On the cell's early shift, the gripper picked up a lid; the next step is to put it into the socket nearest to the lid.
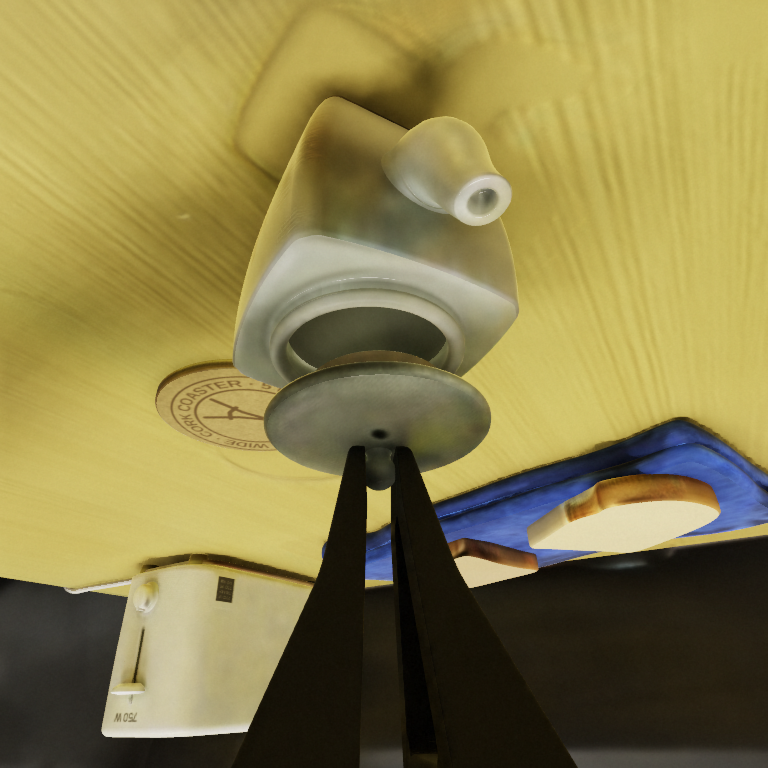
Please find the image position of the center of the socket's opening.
(368, 361)
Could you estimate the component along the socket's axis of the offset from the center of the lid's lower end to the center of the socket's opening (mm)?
3.2 mm
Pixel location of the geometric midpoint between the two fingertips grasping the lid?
(378, 455)
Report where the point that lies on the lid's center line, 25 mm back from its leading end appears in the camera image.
(379, 481)
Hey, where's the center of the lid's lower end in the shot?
(377, 391)
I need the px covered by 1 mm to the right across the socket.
4.0
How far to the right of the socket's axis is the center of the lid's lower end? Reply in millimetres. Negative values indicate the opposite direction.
2.0
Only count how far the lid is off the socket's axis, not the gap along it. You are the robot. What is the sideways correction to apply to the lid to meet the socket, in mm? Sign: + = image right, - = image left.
-2.0 mm
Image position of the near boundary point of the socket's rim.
(367, 307)
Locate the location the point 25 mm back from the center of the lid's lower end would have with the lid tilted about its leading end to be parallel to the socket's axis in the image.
(378, 482)
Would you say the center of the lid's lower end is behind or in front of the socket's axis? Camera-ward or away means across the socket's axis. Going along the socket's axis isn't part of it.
behind
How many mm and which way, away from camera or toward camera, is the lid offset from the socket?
8.9 mm away from the camera.
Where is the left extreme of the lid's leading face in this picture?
(306, 392)
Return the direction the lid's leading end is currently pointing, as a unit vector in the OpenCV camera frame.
[-0.03, -0.84, 0.54]
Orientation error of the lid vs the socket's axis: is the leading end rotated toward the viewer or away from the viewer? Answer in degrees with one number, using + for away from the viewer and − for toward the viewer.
1
